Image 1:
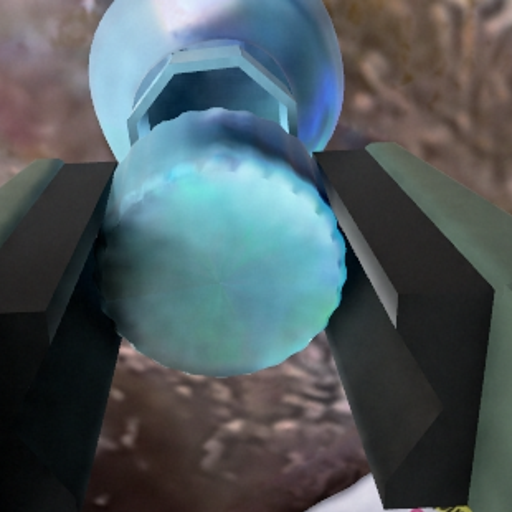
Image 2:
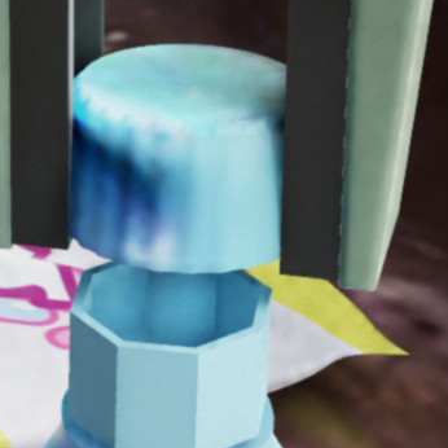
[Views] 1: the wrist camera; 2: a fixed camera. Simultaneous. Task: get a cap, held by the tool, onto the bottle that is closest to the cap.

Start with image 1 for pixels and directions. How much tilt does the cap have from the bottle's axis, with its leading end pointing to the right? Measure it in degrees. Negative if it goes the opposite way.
-1.1
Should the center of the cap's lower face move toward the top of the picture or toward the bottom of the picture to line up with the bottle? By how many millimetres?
Up, 8.3 mm
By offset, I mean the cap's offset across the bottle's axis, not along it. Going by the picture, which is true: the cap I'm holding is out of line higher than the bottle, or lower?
lower
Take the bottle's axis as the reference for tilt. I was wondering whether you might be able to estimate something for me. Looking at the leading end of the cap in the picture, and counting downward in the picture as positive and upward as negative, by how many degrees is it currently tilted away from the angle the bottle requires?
-6.9°
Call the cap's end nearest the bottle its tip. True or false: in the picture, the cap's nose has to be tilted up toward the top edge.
False
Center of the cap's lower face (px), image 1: (217, 214)
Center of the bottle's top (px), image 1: (215, 146)
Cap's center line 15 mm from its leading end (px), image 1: (220, 264)
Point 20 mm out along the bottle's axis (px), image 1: (214, 184)
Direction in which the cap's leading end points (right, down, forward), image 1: [-0.02, -0.52, 0.85]
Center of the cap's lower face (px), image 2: (184, 225)
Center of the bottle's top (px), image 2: (171, 300)
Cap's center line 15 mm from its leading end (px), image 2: (189, 117)
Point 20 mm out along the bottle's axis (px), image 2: (175, 163)
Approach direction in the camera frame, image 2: [0.00, 0.86, 0.51]
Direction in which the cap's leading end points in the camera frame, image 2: [-0.02, 0.92, 0.40]
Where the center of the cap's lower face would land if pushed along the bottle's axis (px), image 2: (183, 268)
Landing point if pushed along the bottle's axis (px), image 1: (217, 200)
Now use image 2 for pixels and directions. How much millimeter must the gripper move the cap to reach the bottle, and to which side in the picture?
1.4 mm to the left
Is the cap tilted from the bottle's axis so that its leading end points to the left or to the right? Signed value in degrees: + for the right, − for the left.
-0.5
